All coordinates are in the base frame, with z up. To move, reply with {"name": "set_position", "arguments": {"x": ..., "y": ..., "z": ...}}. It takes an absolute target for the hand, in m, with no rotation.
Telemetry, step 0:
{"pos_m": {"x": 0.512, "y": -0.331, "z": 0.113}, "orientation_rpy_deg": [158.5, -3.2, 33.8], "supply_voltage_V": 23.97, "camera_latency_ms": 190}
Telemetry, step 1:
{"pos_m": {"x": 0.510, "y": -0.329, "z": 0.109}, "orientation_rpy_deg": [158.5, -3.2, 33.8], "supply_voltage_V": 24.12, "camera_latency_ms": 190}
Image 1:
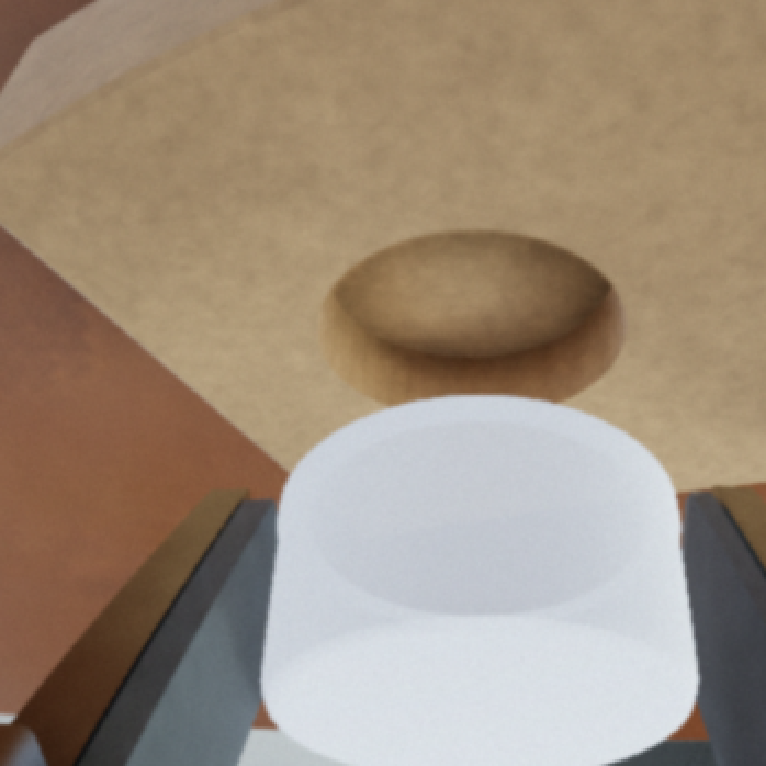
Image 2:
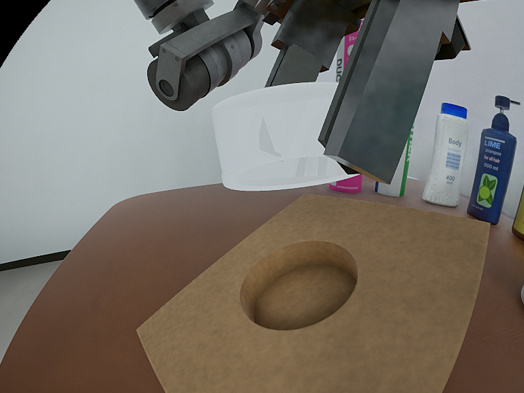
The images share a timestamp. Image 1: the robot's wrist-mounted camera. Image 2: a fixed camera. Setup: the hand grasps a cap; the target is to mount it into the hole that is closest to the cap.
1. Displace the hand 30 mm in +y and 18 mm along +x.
{"name": "set_position", "arguments": {"x": 0.528, "y": -0.299, "z": 0.109}}
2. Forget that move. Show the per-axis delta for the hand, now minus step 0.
{"x": -0.002, "y": 0.002, "z": -0.004}
